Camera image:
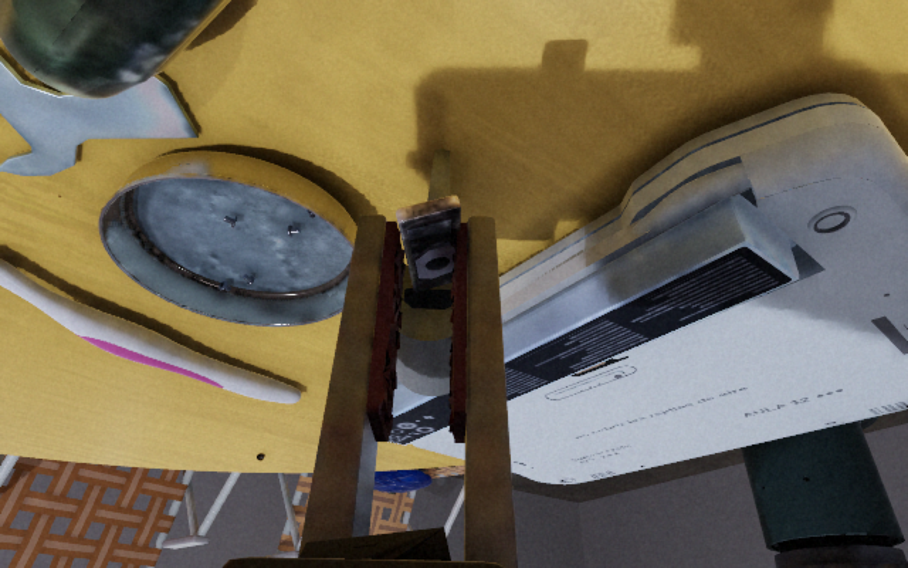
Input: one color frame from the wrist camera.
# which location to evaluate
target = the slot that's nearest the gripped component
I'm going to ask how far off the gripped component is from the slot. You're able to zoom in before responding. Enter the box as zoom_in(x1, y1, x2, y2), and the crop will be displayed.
zoom_in(310, 90, 570, 350)
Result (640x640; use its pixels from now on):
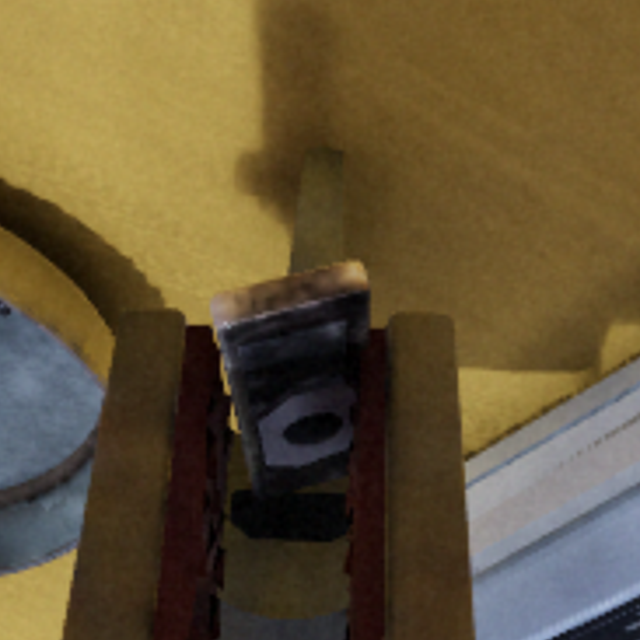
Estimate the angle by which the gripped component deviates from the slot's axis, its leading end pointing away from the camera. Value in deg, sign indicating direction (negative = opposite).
13
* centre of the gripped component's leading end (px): (308, 475)
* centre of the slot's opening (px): (293, 515)
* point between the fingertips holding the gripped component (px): (290, 382)
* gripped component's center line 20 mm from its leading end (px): (301, 391)
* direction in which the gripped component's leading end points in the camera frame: [0.00, 0.35, 0.94]
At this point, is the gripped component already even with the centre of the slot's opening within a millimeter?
no
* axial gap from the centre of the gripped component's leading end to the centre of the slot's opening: 7.5 mm
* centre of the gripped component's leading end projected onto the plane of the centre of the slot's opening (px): (309, 516)
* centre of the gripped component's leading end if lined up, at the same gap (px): (291, 475)
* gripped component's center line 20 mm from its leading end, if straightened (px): (303, 346)
